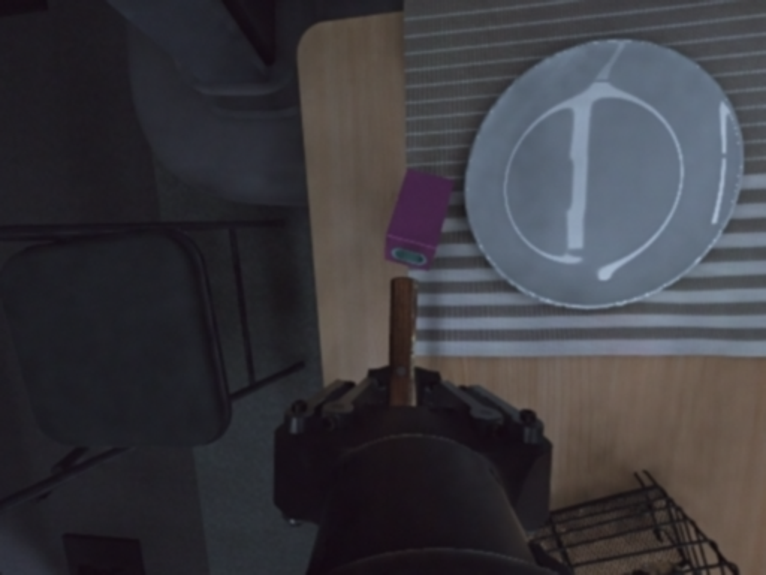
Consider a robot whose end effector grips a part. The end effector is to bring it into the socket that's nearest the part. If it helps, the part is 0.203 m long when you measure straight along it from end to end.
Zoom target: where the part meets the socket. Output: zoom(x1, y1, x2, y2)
zoom(310, 210, 460, 360)
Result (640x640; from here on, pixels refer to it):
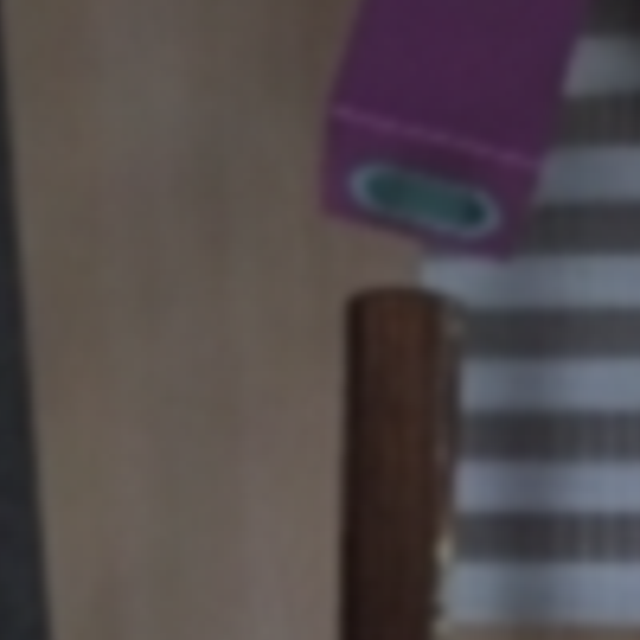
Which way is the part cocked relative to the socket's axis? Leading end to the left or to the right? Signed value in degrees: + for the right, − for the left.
-13
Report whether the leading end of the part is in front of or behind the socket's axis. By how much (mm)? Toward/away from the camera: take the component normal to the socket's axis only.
Unclear from this view: somewhere between 3 mm in front and 7 mm behind. I'd look again from closer, or from another side.
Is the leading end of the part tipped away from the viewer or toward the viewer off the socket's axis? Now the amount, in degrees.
Toward, 14°
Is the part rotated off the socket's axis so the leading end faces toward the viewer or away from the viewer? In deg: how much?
Toward, 14°
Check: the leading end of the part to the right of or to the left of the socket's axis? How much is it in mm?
Right, 1 mm
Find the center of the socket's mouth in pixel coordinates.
(424, 201)
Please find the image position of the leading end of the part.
(406, 288)
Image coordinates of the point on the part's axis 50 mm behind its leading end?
(393, 601)
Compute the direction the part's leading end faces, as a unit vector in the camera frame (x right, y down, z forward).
[0.05, -0.99, 0.13]
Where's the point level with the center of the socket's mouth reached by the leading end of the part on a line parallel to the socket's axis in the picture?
(428, 210)
